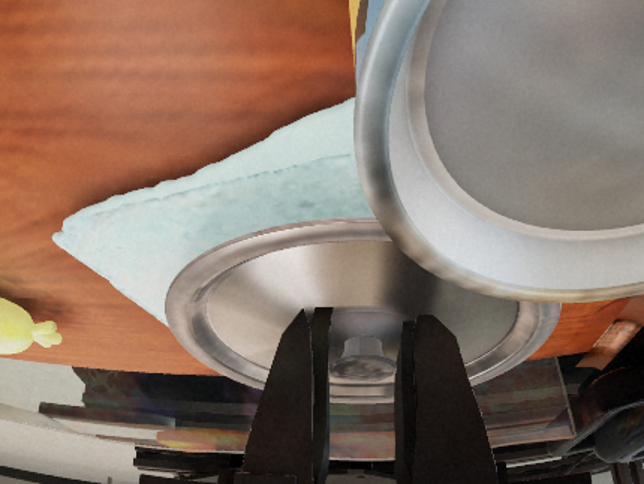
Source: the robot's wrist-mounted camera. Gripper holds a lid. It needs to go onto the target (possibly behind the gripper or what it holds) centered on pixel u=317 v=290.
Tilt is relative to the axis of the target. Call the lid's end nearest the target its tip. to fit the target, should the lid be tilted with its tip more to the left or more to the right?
left

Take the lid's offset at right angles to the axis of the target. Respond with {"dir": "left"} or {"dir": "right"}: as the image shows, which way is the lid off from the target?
{"dir": "right"}

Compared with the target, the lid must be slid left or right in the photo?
Left

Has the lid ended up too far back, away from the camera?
No

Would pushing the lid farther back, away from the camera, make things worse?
No

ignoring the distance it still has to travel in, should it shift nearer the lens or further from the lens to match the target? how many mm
further from the lens, 1.9 mm
